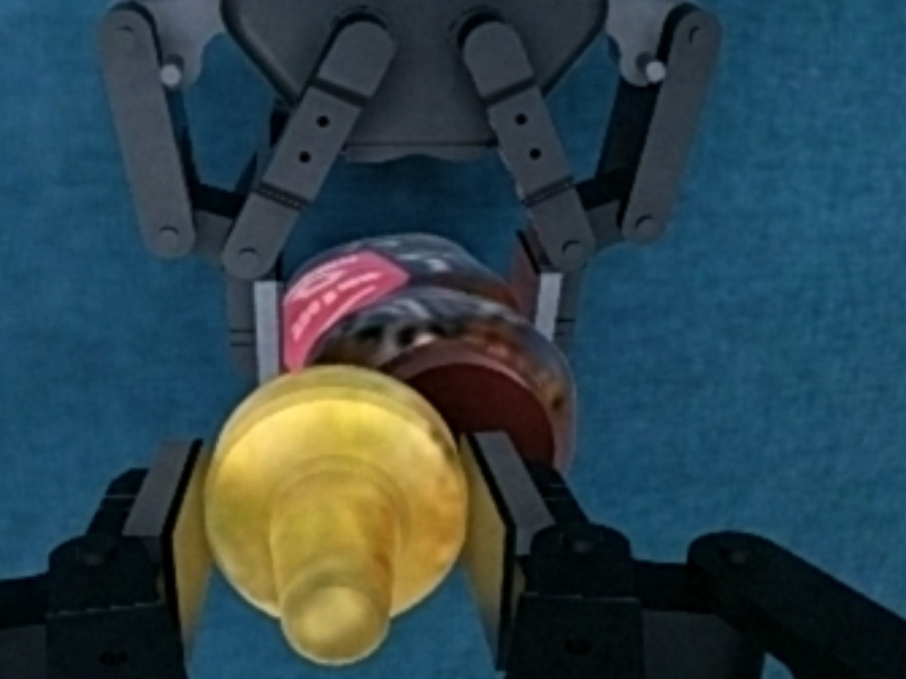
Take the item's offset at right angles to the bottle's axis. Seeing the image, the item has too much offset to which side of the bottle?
The left
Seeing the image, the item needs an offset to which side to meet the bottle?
The right
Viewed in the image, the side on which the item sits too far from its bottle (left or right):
Left
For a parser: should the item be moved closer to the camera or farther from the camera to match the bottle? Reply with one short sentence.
It should be moved farther from the camera.
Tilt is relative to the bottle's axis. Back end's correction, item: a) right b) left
a
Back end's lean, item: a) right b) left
b
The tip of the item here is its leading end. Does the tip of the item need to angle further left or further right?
Further left
